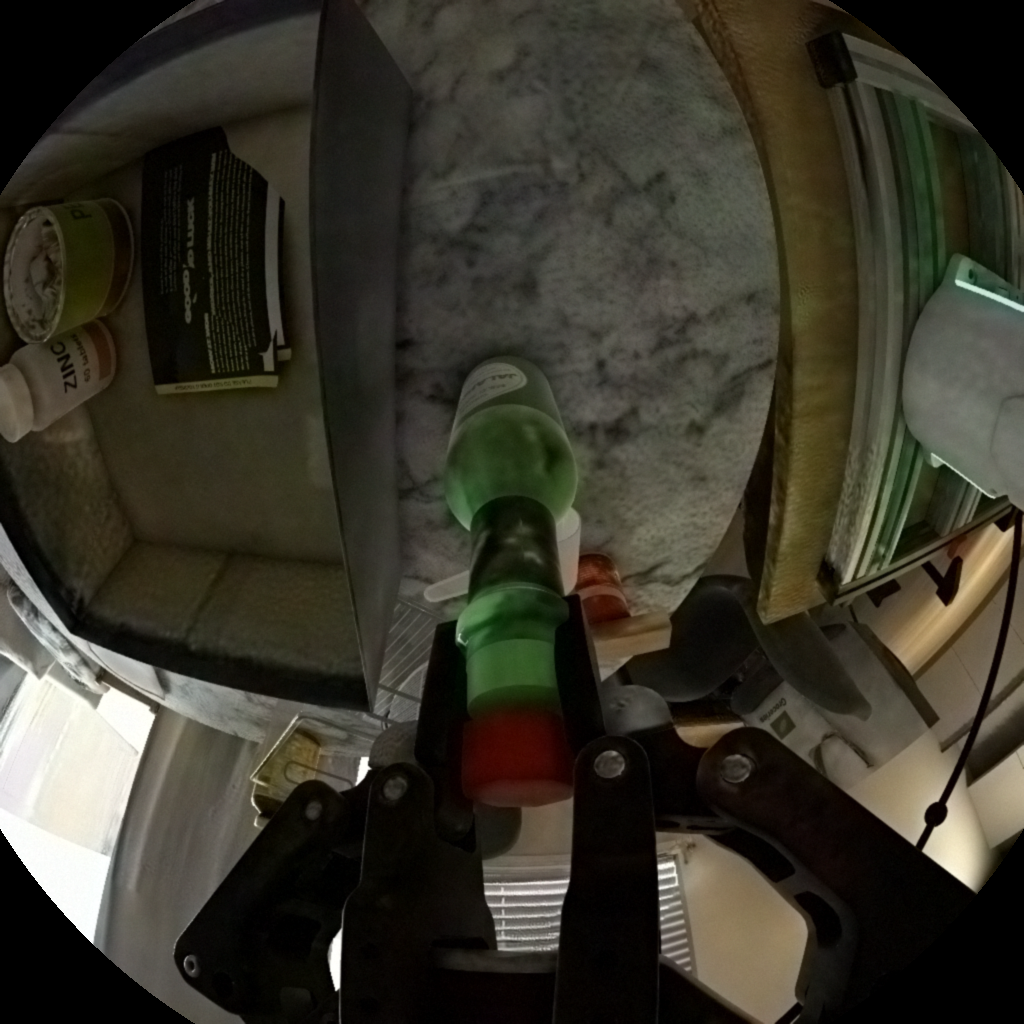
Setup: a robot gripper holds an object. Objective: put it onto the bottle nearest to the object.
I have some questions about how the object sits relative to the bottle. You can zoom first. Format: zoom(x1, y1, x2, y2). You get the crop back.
zoom(420, 630, 630, 840)
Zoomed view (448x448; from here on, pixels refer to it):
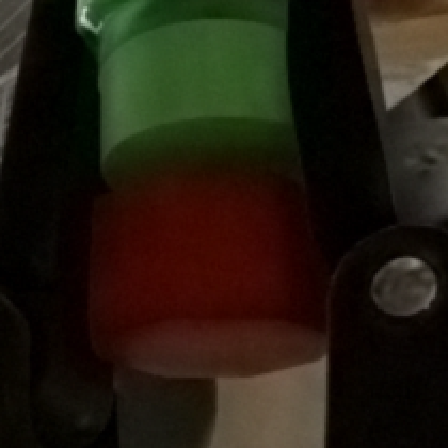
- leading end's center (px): (213, 224)
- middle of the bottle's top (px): (216, 173)
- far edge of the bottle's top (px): (218, 218)
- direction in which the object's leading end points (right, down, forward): [-0.02, -0.57, 0.82]
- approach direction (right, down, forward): [-0.03, -0.58, 0.81]
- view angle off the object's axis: 65.9 deg
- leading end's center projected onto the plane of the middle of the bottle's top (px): (211, 195)
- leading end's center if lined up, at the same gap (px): (217, 202)
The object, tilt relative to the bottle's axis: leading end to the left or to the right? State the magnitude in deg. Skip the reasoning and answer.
right, 0.8 deg
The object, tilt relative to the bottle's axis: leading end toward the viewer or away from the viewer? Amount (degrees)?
away, 0.7 deg
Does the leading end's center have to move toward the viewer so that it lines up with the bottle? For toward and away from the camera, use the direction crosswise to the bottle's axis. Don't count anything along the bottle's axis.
yes
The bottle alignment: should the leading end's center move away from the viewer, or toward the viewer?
toward
